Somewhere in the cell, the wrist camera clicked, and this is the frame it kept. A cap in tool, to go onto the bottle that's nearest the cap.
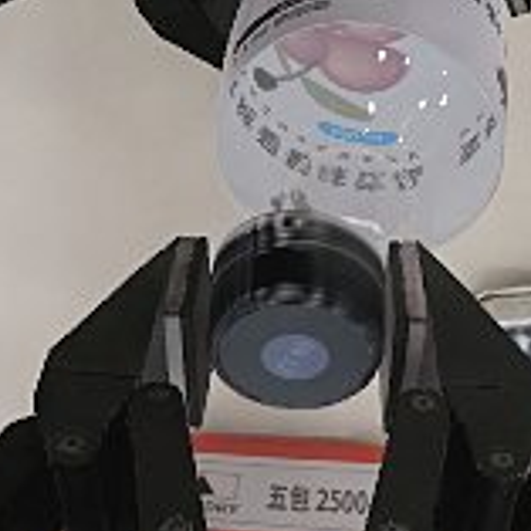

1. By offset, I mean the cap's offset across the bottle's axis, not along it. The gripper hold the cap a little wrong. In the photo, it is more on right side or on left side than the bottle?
Left side

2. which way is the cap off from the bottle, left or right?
left

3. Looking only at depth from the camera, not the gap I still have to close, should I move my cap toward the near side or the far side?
Toward the far side.

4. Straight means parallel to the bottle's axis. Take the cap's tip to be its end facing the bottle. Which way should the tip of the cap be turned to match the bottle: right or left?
Right
